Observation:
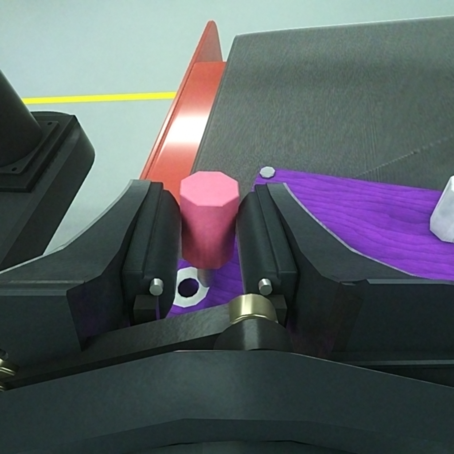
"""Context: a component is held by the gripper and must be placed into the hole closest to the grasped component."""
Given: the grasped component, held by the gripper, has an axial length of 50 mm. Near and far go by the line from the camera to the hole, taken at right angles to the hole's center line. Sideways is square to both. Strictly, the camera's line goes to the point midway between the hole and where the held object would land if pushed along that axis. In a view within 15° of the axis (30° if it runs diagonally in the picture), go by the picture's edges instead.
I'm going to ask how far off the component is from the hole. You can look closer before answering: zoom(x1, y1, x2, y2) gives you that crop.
zoom(170, 200, 290, 320)
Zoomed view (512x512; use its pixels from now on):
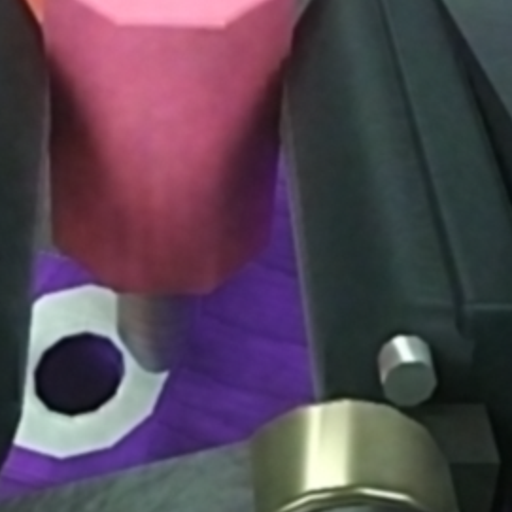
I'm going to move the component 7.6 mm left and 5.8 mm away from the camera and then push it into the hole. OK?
No. Swing the component's top 15.8° left and 4.7° towards the camera, pivoting on its lower end. Then make that move, and slide it straight in.
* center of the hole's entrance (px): (76, 368)
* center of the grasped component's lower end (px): (156, 358)
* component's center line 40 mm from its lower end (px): (166, 45)
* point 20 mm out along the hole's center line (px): (23, 268)
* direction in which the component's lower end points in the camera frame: [-0.06, 0.74, 0.67]
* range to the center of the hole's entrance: 15.5 cm
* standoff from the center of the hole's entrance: 4.5 mm
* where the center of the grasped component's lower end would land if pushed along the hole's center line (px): (165, 378)
